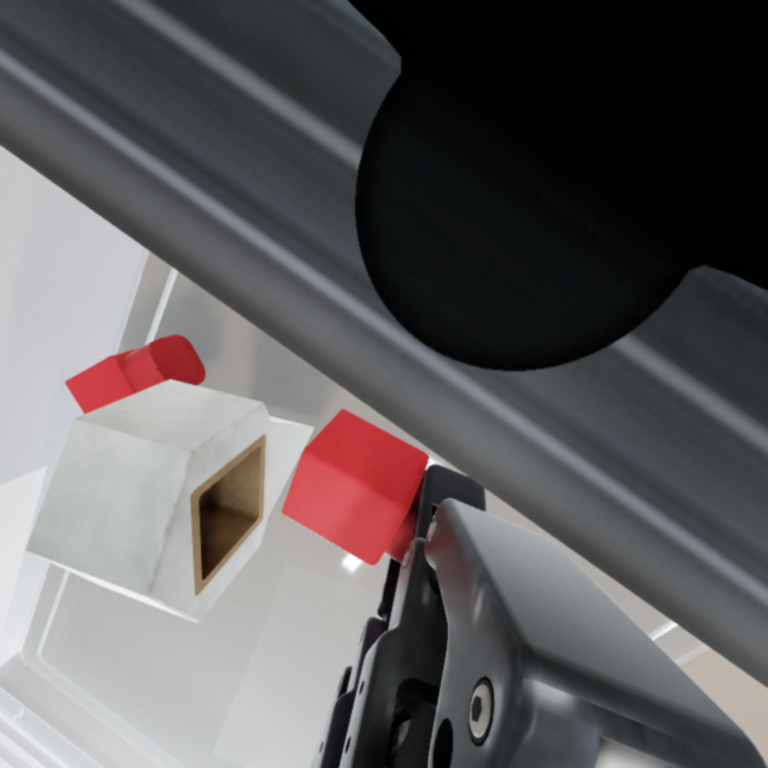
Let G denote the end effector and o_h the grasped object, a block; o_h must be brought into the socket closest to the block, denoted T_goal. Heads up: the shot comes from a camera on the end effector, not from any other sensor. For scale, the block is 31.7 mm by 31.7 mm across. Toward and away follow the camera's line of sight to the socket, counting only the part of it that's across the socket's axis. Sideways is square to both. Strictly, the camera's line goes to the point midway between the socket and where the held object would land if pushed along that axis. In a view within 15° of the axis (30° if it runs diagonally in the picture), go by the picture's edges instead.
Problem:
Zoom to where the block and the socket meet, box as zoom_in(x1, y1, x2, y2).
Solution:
zoom_in(170, 200, 630, 660)
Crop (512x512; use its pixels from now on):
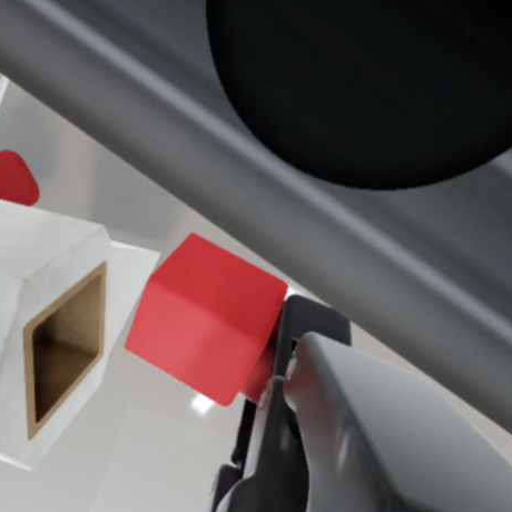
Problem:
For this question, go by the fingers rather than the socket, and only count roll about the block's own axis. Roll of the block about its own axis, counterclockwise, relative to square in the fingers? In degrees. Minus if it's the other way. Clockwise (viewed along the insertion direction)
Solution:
0
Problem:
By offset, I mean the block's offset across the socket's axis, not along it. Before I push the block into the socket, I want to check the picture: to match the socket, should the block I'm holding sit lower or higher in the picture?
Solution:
lower
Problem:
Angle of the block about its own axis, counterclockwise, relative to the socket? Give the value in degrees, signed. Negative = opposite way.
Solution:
5
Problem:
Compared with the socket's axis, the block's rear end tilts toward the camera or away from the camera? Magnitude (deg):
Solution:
Away, 9 degrees
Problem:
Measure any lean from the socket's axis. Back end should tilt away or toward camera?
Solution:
toward
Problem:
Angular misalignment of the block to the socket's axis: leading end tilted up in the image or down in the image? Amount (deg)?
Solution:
Up, 13 degrees
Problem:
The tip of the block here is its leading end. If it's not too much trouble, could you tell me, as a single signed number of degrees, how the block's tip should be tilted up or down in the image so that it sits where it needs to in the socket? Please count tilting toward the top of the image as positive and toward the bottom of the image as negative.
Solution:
-13°
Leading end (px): (159, 287)
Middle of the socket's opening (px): (70, 343)
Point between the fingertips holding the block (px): (297, 340)
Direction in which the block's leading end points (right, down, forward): [-0.88, -0.46, 0.12]
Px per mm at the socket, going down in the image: 3.3
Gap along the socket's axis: 24 mm
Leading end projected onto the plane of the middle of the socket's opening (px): (94, 270)
